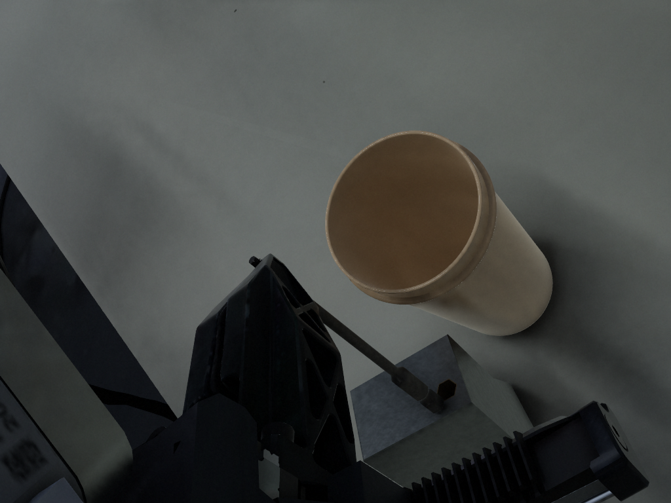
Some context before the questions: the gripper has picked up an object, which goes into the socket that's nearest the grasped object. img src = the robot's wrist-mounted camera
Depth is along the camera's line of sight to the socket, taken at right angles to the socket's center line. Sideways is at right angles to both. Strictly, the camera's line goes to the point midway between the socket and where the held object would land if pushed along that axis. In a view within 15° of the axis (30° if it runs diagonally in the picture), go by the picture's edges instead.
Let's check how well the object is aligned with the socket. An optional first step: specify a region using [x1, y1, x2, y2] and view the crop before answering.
[370, 360, 470, 460]
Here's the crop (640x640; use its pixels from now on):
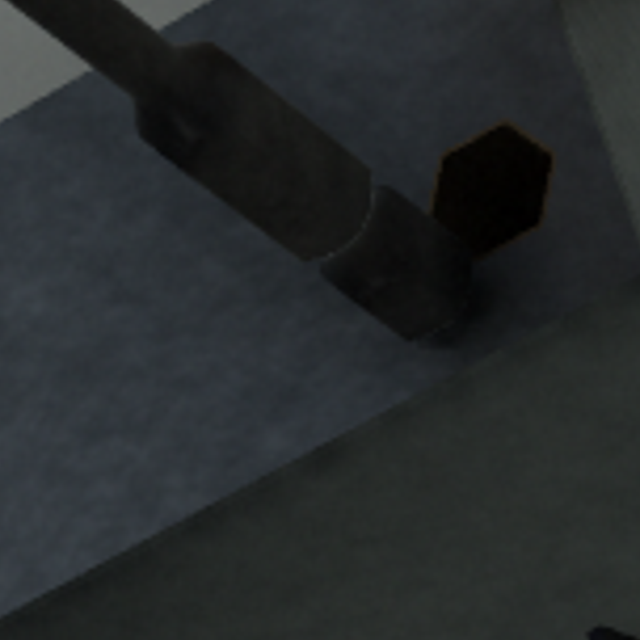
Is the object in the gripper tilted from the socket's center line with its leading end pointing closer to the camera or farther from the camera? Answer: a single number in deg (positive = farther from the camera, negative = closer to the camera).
1.6
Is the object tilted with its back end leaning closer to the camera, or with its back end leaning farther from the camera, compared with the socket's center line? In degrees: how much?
closer, 1.6 degrees
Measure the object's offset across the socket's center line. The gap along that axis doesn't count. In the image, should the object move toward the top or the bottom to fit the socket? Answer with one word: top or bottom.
top
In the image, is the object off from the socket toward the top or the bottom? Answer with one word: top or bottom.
bottom
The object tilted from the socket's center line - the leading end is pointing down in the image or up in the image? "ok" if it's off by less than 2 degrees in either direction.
ok
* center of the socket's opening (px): [491, 189]
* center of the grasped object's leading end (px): [429, 288]
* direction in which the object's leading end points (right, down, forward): [0.59, 0.53, 0.60]
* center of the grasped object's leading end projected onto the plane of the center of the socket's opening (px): [437, 295]
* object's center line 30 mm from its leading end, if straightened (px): [135, 46]
